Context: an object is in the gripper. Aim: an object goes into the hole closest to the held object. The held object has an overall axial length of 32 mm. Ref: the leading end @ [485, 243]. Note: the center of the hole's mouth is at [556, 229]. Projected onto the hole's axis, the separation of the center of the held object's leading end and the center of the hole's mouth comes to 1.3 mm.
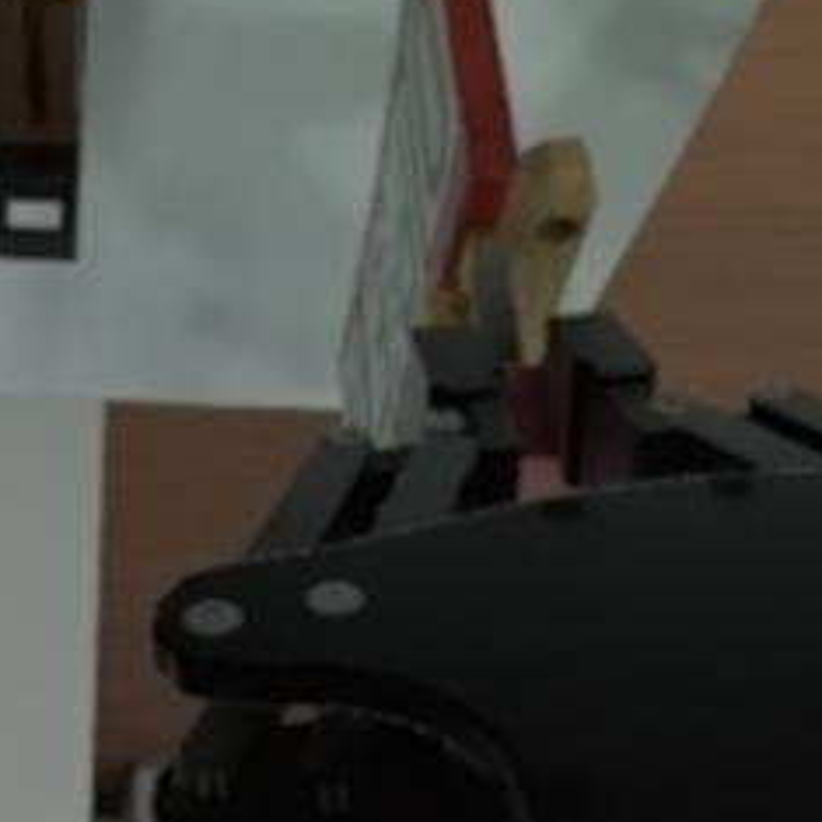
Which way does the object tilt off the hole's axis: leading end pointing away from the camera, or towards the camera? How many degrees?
towards, 9 degrees
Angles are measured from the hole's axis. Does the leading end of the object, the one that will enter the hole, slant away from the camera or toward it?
toward
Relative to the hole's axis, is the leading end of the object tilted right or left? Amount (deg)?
0 degrees
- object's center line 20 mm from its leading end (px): [506, 388]
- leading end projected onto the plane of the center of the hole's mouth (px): [484, 235]
